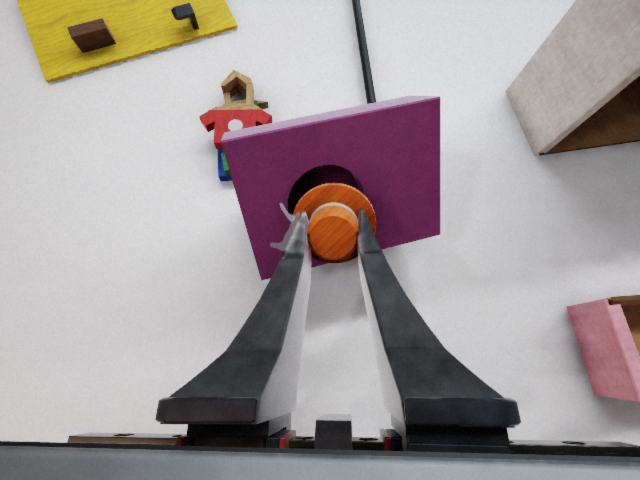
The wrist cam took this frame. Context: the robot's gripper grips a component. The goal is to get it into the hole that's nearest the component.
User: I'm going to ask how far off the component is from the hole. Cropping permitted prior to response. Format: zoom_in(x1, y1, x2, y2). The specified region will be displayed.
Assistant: zoom_in(260, 130, 410, 280)
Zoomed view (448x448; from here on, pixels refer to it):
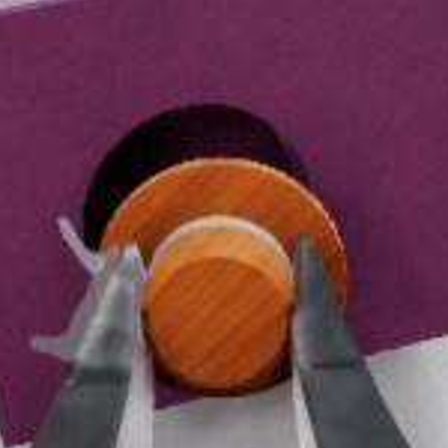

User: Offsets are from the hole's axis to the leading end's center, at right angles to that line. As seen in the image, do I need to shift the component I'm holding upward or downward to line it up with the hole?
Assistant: upward

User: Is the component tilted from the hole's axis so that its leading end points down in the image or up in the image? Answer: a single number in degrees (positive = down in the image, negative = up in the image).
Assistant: +1

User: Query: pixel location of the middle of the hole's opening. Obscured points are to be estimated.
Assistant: x=200, y=223

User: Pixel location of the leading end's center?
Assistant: x=220, y=279

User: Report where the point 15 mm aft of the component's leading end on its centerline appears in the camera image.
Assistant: x=218, y=319

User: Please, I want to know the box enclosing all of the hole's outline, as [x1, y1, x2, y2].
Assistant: [82, 104, 313, 331]

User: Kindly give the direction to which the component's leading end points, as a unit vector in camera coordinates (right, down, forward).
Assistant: [0.06, -0.40, 0.92]

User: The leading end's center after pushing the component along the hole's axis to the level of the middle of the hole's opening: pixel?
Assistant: x=200, y=250

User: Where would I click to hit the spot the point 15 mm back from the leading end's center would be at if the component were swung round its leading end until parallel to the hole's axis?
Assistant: x=249, y=320

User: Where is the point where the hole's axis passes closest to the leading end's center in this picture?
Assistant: x=221, y=251
